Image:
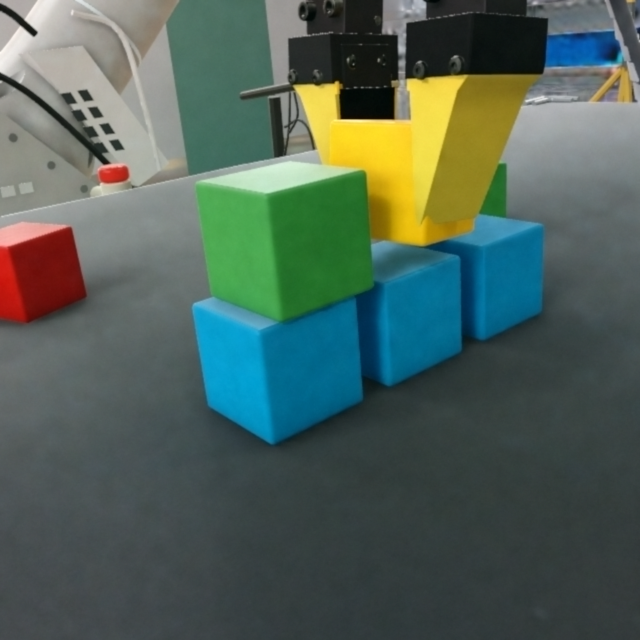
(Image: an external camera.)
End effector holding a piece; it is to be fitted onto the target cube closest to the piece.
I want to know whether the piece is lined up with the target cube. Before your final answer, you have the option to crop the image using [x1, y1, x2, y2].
[200, 40, 530, 370]
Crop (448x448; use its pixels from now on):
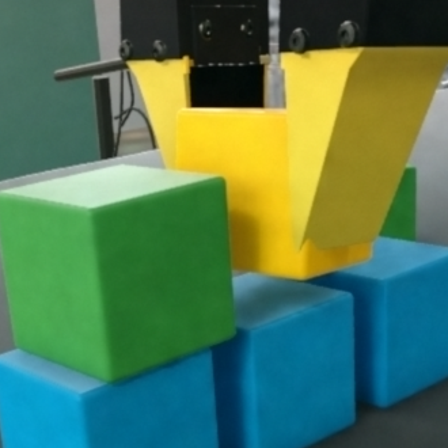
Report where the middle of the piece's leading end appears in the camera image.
(274, 261)
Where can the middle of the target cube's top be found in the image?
(251, 298)
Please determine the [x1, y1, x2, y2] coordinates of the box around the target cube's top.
[149, 270, 356, 332]
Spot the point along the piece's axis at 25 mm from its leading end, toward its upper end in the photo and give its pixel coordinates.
(280, 135)
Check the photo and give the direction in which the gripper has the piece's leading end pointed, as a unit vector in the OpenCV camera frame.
[-0.02, 0.96, 0.29]
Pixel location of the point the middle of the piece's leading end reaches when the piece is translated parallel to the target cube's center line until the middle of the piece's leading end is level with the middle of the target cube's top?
(275, 295)
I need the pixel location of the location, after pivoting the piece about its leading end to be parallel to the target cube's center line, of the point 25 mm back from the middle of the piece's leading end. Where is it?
(268, 137)
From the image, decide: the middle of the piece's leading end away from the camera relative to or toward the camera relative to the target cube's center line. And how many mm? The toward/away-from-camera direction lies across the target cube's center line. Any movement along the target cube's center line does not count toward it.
away, 0.5 mm
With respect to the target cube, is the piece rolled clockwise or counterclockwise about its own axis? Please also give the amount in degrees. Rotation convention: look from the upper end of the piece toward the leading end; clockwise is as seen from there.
counterclockwise, 15°
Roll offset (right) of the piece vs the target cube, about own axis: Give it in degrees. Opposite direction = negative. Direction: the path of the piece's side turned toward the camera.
15
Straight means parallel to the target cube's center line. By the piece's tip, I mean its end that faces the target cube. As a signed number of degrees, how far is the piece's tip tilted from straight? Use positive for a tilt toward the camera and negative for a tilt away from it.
+6°
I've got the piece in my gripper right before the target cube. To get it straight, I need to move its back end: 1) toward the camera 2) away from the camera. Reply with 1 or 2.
1
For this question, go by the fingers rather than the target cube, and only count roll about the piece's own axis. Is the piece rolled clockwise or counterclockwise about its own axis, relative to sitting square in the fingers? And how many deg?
counterclockwise, 16°
